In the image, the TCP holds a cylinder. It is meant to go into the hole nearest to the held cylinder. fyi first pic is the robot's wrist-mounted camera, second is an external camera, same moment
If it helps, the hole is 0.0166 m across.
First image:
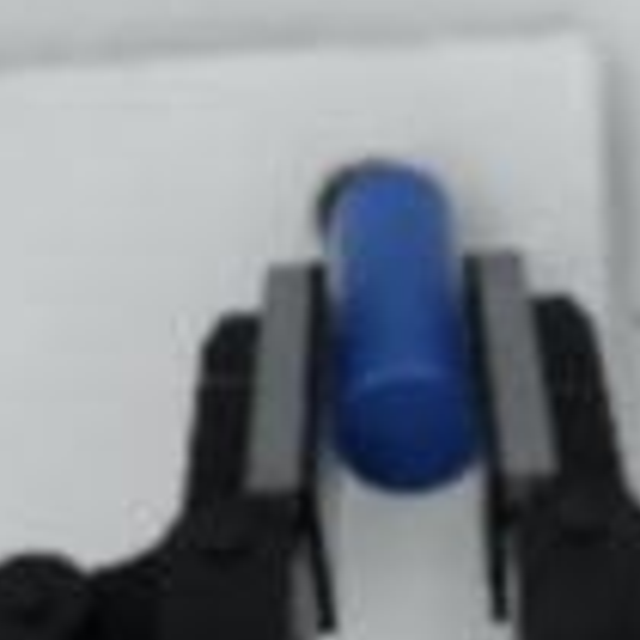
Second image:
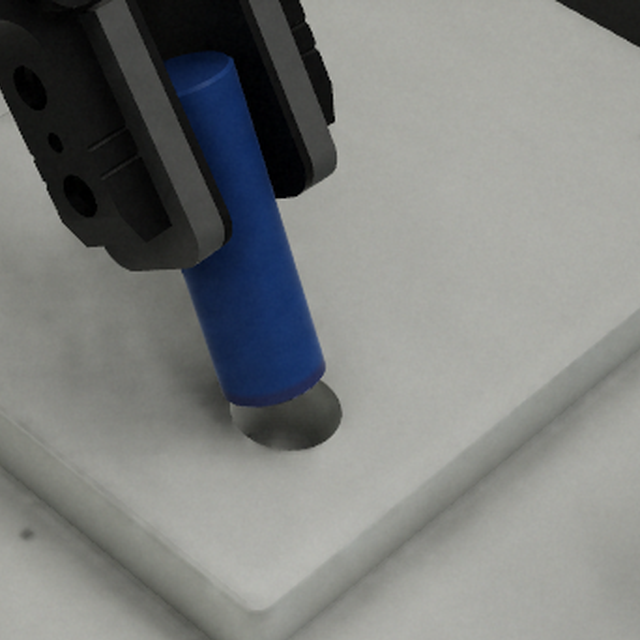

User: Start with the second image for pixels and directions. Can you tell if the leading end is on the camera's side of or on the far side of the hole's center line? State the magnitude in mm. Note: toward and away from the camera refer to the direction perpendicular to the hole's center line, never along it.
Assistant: camera's side, 2.1 mm
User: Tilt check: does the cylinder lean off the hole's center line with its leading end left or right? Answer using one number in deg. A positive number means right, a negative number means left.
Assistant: 22
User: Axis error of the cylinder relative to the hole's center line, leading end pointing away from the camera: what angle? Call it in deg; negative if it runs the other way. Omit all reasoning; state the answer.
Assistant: -16
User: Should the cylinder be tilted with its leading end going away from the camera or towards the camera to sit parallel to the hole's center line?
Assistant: away
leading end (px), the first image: (393,220)
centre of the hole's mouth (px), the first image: (372,217)
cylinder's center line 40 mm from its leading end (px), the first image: (404,383)
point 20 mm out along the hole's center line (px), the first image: (366,217)
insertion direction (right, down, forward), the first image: [-0.05, -0.08, 1.00]
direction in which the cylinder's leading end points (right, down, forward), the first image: [-0.09, -0.52, 0.85]
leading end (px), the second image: (275,380)
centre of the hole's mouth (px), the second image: (286,408)
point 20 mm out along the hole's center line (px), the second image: (298,314)
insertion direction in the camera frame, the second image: [-0.06, 0.71, 0.70]
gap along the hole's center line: 7.8 mm
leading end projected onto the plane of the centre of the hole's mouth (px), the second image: (270,416)
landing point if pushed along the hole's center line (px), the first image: (394,220)
